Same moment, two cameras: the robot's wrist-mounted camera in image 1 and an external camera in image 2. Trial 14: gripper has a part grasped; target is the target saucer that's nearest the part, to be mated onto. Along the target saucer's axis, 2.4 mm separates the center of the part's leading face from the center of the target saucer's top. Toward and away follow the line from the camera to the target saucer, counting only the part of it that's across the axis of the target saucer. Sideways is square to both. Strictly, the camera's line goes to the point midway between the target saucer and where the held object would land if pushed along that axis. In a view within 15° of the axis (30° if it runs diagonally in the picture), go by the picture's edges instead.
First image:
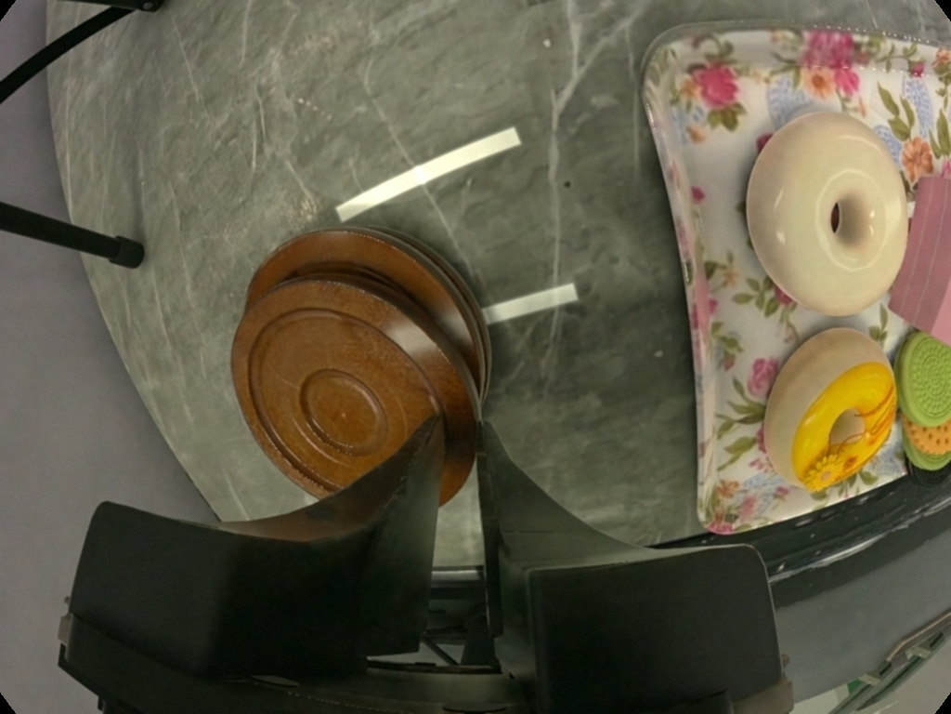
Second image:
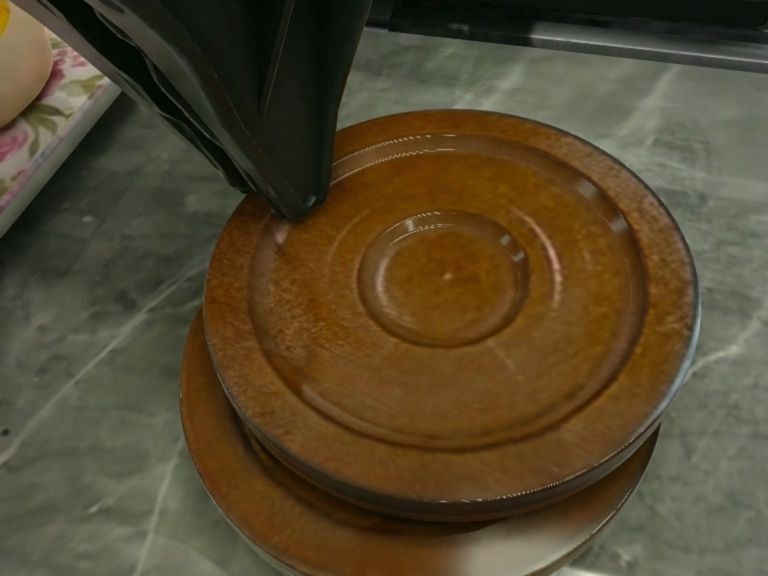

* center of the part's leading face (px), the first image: (349, 404)
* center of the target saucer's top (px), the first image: (343, 370)
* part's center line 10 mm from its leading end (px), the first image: (338, 417)
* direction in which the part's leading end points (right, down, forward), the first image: [0.20, -0.42, 0.89]
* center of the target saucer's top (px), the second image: (416, 347)
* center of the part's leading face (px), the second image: (444, 296)
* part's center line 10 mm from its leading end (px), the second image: (444, 270)
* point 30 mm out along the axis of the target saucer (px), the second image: (411, 268)
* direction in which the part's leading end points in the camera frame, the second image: [0.07, 0.60, 0.80]
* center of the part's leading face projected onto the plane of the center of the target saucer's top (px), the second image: (444, 301)
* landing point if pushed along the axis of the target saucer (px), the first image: (352, 401)
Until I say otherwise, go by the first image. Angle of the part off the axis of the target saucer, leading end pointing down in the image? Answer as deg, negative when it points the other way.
-0.2
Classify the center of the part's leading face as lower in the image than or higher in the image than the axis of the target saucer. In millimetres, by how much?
12 mm lower
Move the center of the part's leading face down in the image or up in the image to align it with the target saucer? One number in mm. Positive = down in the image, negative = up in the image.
-12
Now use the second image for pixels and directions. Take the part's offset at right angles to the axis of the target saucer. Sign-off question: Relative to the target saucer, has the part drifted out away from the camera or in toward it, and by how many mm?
Out away from the camera, 13 mm
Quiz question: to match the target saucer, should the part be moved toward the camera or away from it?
Toward it
